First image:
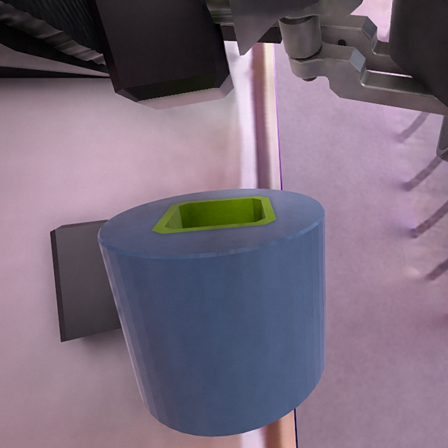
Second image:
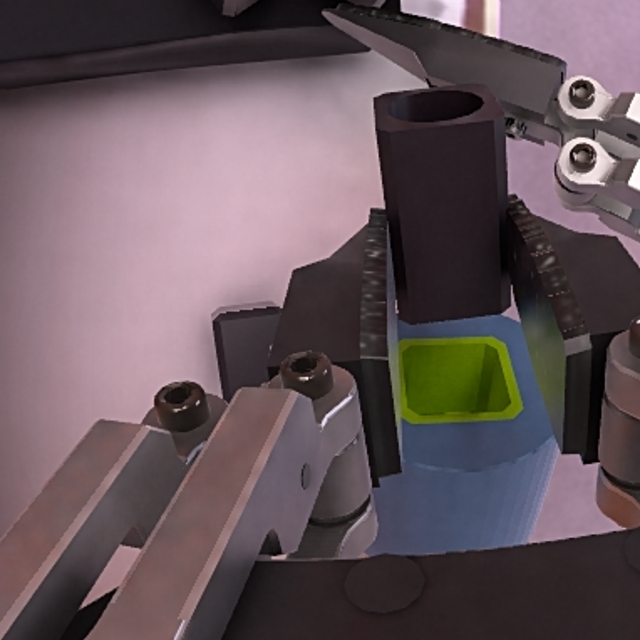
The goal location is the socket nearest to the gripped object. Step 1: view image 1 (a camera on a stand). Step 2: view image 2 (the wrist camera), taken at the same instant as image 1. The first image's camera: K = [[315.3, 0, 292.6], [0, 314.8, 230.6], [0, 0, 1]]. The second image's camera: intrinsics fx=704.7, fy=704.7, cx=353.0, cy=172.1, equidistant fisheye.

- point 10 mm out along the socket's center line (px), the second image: (458, 343)
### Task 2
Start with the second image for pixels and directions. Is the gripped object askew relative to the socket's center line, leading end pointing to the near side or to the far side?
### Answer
near side
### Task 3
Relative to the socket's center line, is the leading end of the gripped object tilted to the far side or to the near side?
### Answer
near side
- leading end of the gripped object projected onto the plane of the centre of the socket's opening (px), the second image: (441, 391)
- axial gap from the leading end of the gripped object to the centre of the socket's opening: 26 mm
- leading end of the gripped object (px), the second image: (450, 296)
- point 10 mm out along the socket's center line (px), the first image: (213, 171)
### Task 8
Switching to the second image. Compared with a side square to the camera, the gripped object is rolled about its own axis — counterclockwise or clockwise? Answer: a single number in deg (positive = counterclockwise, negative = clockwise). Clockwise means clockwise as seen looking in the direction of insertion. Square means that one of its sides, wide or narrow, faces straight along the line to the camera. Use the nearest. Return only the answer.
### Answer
4
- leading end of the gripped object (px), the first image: (185, 99)
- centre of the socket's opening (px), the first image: (218, 211)
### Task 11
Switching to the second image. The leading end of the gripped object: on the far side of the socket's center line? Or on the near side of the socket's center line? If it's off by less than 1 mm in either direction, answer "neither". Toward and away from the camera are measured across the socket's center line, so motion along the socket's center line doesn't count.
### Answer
near side
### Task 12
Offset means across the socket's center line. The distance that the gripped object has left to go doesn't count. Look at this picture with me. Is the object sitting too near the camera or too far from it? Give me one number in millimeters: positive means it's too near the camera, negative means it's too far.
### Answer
+5 mm
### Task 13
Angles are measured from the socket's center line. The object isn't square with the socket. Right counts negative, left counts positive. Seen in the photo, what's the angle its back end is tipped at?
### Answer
8°
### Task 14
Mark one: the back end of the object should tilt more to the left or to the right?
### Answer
right
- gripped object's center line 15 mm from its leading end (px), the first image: (163, 18)
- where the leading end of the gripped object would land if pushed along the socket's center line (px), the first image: (202, 217)
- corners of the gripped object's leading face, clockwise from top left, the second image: (397, 275), (492, 264), (510, 319), (402, 332)
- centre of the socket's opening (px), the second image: (454, 377)
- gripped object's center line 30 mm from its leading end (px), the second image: (439, 153)
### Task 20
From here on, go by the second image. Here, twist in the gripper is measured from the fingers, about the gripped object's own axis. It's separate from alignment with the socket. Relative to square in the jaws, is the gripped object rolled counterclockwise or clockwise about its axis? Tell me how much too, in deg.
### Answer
counterclockwise, 1 degree
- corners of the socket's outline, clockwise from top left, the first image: (180, 203), (260, 197), (266, 221), (162, 230)
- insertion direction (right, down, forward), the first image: [0.04, 0.94, 0.34]
